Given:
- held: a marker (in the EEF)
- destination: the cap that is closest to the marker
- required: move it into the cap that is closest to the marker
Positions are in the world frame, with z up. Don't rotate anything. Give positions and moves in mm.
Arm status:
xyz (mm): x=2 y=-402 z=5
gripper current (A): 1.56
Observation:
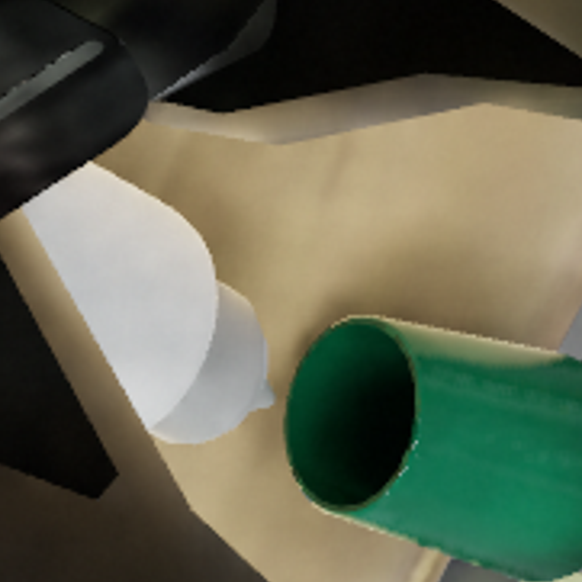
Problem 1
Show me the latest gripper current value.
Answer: 1.56 A
